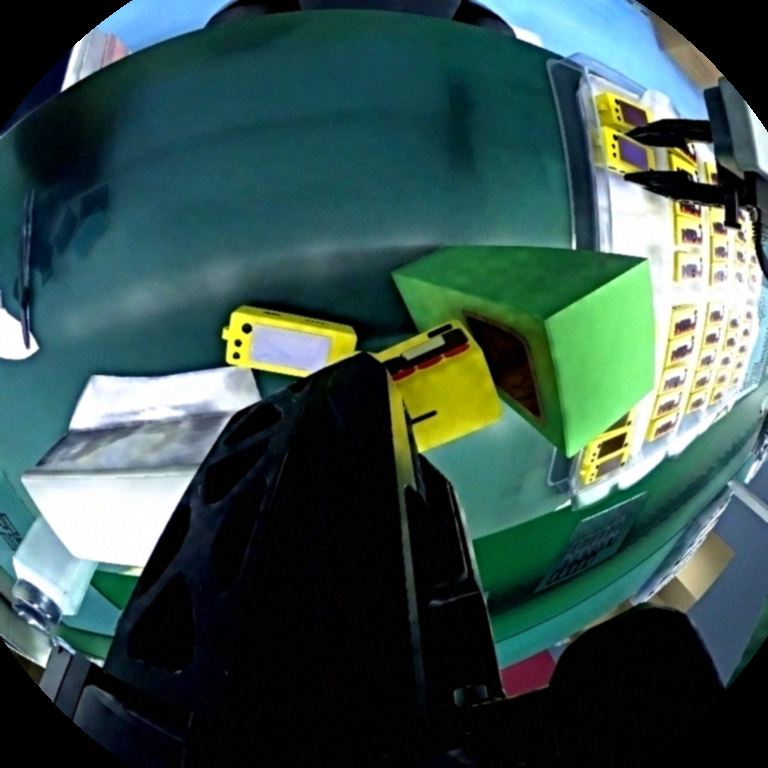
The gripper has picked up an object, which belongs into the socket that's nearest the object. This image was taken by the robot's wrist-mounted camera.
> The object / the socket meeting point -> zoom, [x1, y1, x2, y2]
[360, 230, 570, 440]
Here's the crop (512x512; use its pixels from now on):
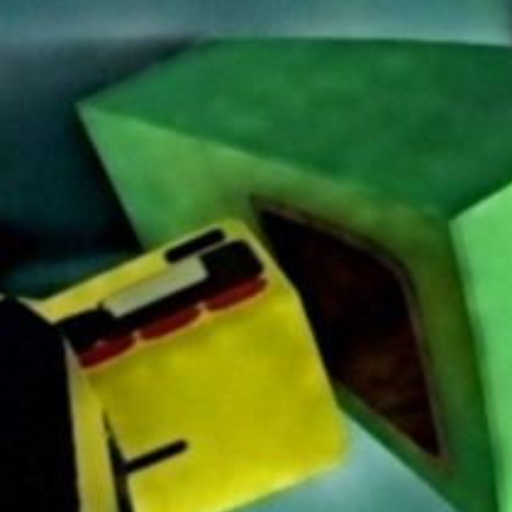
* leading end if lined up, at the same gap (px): x=307, y=347
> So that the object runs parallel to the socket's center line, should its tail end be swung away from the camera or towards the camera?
towards
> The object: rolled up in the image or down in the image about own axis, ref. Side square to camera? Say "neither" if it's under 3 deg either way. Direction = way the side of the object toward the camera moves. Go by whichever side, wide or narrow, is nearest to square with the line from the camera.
down
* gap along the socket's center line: 5.2 mm
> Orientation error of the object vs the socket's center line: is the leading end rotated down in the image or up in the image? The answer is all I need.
down
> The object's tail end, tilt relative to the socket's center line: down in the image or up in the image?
up
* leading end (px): x=295, y=325
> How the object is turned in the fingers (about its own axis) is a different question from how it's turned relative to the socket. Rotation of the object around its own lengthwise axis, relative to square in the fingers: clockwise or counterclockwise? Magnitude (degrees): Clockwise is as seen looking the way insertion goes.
clockwise, 1 deg
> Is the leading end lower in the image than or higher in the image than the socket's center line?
higher
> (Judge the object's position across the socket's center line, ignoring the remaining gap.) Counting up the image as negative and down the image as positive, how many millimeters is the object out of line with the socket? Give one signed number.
-2.6 mm
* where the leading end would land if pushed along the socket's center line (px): x=335, y=302
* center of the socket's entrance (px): x=346, y=324
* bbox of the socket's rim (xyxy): [255, 201, 443, 466]
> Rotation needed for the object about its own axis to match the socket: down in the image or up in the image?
down
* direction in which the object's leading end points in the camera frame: [0.90, -0.39, -0.20]
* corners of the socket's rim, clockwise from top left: x=255, y=201, x=396, y=266, x=443, y=466, x=313, y=361
